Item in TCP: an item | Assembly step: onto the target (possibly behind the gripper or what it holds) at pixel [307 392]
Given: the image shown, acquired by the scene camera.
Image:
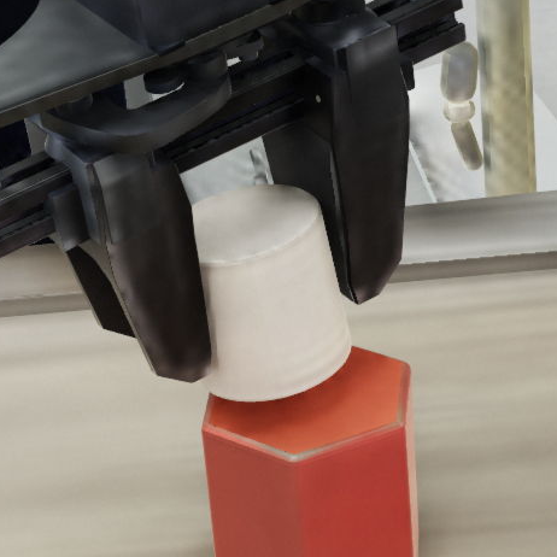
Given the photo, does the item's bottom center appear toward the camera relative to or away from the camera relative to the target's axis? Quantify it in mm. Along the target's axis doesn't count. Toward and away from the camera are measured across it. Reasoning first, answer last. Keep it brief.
Bottom at (275, 360), target at (307, 392)
Gap along the axis ≈ 5.4 mm
Pushed straight on, it lands at (277, 385)
Its miss has a component of 9.0 px away from the camera
Scale that way ≈ 2.9 px/mm
Offset = 9.0 / 2.9 = 3.1 mm
Answer: 3.1 mm away

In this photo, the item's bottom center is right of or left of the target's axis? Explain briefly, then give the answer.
Bottom at (275, 360), target at (307, 392)
Gap along the axis ≈ 5.4 mm
Pushed straight on, it lands at (277, 385)
Its miss has a component of 28.9 px left
Scale that way ≈ 5.44 px/mm
Offset = 28.9 / 5.44 = 5.3 mm
Answer: left

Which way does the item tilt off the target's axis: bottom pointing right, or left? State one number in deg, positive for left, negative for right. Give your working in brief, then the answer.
Bottom at (275, 360)
20 mm back along its center line: (251, 266)
If it were straight, that would be at (266, 266)
The difference has a component of 14.9 px left
At about 5.58 px/mm, that's 14.9 / 5.58 = 2.7 mm
Its back end leans asin(2.7 / 20) = 8° that way, so its bottom points right
Answer: -8

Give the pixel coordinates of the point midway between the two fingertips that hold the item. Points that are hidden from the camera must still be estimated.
(254, 316)

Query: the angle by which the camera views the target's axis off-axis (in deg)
58

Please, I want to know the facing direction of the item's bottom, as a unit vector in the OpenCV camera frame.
[0.24, 0.84, 0.49]

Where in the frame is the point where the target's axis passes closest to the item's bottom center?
(304, 367)
